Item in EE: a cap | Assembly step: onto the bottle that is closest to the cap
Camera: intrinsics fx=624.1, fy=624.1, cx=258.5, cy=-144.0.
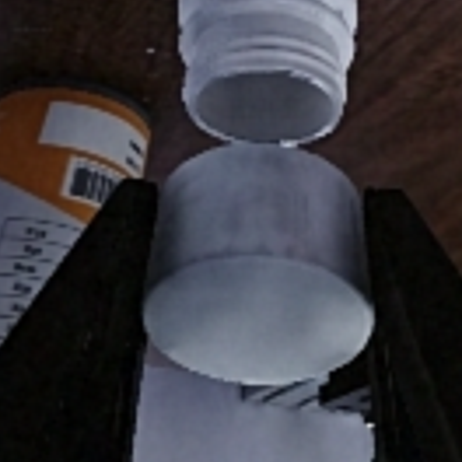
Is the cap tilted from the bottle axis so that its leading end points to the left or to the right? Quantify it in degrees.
0°
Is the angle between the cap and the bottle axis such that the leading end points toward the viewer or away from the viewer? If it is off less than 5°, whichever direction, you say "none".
away
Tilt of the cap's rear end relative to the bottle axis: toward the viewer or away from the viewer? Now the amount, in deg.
13° toward
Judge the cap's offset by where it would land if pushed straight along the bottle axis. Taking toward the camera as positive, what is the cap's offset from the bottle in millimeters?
-3.0 mm
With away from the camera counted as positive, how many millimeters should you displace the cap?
-3.0 mm
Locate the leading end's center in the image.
[260, 211]
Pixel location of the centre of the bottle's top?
[264, 111]
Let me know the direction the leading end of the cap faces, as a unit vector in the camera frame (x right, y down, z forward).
[0.03, -0.44, 0.90]
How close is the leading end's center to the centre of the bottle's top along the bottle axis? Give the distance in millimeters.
13.8 mm
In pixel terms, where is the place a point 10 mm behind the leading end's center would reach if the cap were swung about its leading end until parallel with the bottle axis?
[257, 292]
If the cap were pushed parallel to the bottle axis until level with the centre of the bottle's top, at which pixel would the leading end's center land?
[263, 120]
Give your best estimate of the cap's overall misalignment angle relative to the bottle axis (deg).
13
